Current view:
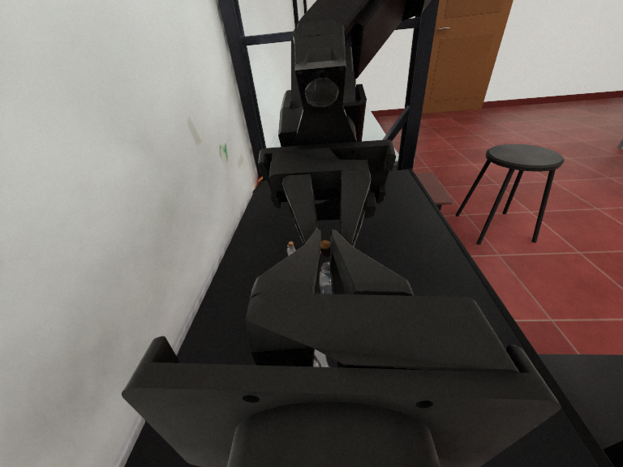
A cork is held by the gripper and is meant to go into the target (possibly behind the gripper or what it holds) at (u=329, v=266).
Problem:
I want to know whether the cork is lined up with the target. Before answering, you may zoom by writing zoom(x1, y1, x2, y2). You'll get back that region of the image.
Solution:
zoom(280, 210, 380, 310)
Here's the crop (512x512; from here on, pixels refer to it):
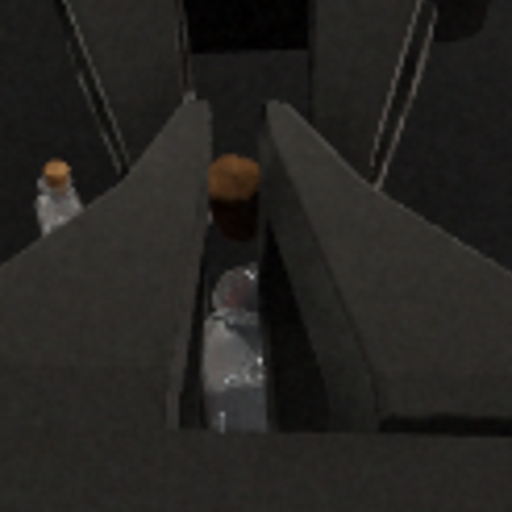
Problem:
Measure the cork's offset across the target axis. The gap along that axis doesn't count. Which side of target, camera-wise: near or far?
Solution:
Far.
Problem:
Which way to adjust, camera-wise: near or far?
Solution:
Near.
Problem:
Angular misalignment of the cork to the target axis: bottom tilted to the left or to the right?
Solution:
Right
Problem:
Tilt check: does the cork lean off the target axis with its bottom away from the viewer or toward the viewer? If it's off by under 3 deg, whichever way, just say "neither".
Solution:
Away
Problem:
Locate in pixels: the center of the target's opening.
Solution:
(254, 291)
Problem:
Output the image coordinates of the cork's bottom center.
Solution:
(241, 228)
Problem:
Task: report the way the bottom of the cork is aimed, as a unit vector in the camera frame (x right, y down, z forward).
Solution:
[0.18, 0.69, 0.70]
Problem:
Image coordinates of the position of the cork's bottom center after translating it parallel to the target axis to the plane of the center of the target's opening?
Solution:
(244, 262)
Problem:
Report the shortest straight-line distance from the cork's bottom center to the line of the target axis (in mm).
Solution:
5.4 mm
